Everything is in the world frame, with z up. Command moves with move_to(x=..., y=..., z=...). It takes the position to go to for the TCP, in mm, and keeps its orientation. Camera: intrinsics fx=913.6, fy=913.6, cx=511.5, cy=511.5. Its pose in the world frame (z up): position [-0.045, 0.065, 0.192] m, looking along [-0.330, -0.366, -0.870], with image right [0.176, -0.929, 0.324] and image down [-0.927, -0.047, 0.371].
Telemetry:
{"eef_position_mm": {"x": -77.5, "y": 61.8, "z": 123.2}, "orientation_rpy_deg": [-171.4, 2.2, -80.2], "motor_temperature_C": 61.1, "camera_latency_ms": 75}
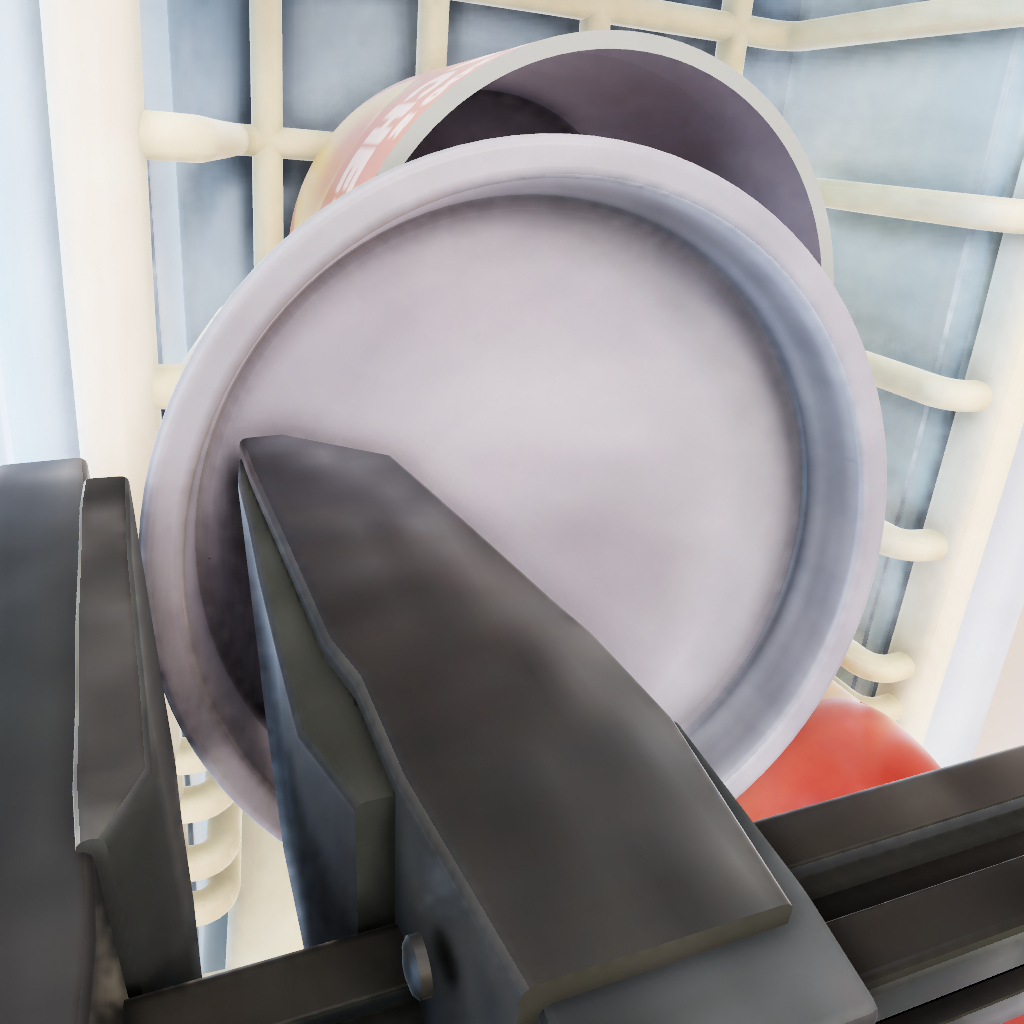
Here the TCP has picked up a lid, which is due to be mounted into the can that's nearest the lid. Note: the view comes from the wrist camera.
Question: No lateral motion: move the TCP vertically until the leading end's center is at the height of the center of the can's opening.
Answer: move_to(x=-77.5, y=61.8, z=96.4)
